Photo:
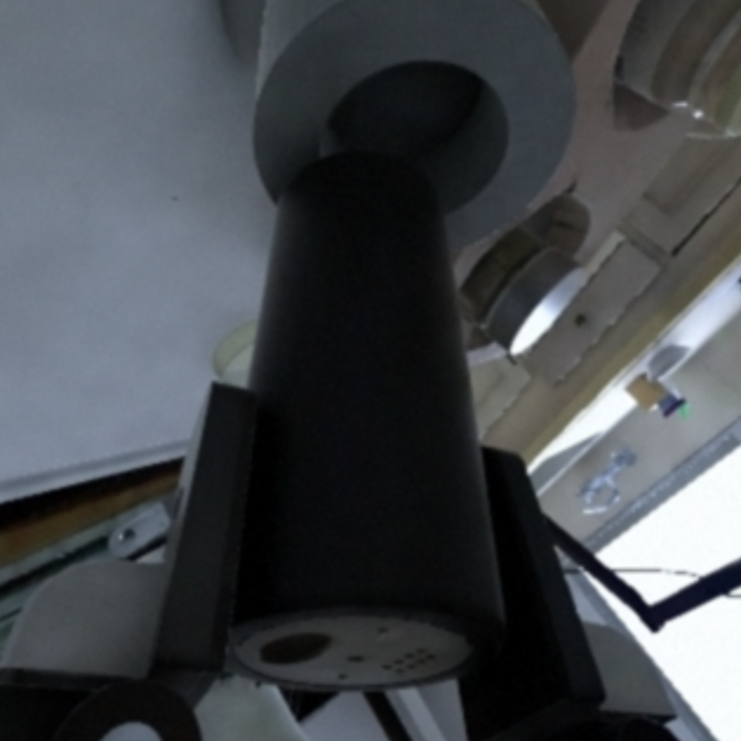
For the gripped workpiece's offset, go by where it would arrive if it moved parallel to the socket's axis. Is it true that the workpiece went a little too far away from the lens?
Yes

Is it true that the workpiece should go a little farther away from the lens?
No

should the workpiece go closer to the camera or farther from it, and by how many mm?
closer to the camera, 15 mm

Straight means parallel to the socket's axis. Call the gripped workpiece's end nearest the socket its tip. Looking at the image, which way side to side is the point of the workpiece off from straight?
Right

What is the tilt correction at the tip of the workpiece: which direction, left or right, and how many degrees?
Left, 2.2°

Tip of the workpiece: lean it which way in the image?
Left

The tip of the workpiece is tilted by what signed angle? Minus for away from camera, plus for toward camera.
-8.7°

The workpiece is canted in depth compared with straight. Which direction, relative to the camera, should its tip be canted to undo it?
Toward the camera

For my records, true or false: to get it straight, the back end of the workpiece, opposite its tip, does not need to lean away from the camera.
False

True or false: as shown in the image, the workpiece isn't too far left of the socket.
False
